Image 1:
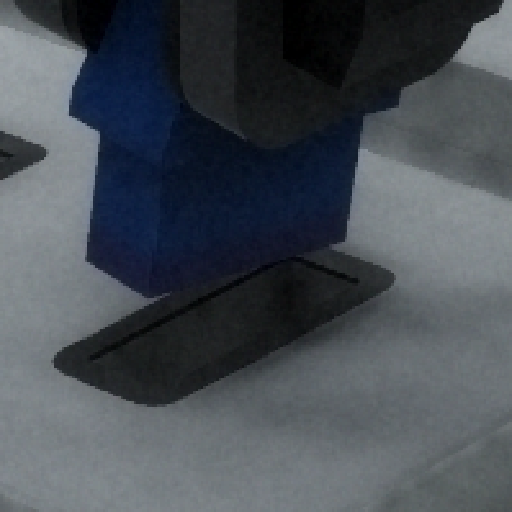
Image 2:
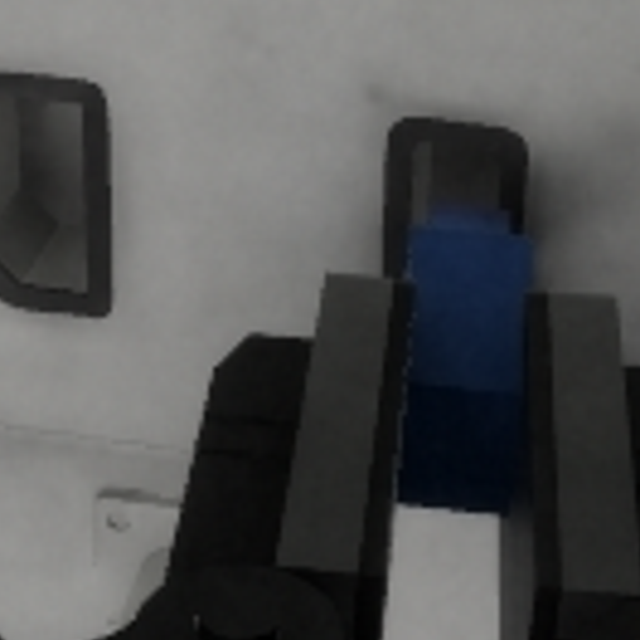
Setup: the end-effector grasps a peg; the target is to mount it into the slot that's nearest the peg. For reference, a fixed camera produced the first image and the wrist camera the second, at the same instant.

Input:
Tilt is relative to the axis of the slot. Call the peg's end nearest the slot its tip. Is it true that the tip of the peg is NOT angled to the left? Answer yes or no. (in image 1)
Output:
no

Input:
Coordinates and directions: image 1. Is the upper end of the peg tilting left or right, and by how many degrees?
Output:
Right, 12 degrees

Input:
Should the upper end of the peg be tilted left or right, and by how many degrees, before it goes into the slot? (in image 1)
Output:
Left, 12 degrees

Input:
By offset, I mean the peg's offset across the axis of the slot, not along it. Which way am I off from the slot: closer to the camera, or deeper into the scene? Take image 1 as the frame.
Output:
Closer to the camera.

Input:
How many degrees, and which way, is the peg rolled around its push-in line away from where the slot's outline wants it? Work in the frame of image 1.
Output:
2° clockwise.
